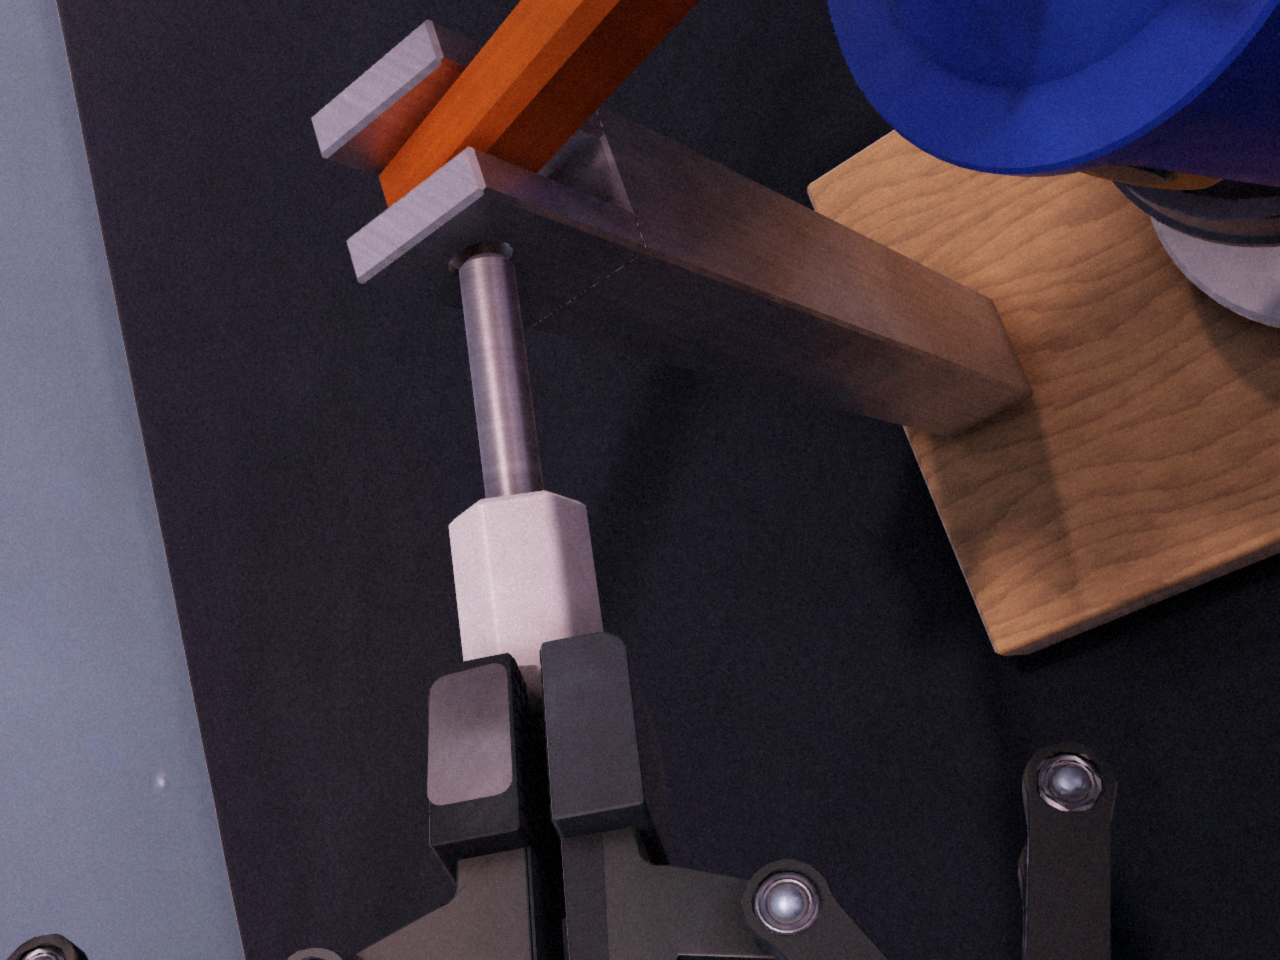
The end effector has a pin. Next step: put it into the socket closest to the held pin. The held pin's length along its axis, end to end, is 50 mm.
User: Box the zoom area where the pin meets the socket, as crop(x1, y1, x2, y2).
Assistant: crop(300, 110, 710, 520)
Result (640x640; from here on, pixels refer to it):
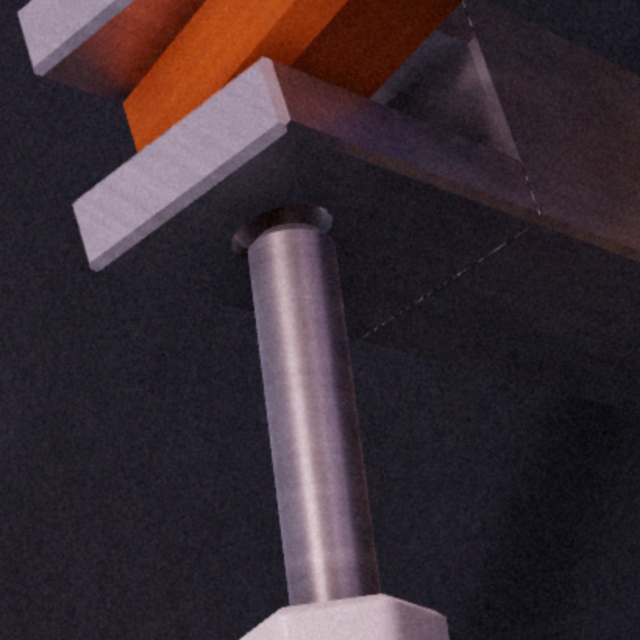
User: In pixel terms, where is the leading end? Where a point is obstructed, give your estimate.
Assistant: (290, 236)
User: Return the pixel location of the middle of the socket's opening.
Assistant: (281, 230)
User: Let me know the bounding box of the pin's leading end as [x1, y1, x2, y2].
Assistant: [246, 216, 333, 256]
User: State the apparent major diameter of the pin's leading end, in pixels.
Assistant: 87
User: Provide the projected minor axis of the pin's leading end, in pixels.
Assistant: 39
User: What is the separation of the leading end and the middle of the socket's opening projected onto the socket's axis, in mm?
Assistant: 3.6
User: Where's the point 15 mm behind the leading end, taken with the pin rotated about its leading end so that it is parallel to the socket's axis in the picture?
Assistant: (350, 429)
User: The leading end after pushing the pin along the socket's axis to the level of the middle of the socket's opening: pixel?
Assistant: (276, 192)
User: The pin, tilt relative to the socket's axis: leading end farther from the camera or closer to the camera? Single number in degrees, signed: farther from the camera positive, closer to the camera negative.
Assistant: -1
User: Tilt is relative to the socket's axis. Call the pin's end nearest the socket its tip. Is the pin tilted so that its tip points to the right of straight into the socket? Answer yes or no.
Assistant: yes
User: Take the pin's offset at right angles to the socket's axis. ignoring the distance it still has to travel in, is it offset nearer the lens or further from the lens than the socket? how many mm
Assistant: nearer the lens, 5.6 mm
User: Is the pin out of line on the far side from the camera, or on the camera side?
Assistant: On the camera side, 5.6 mm.
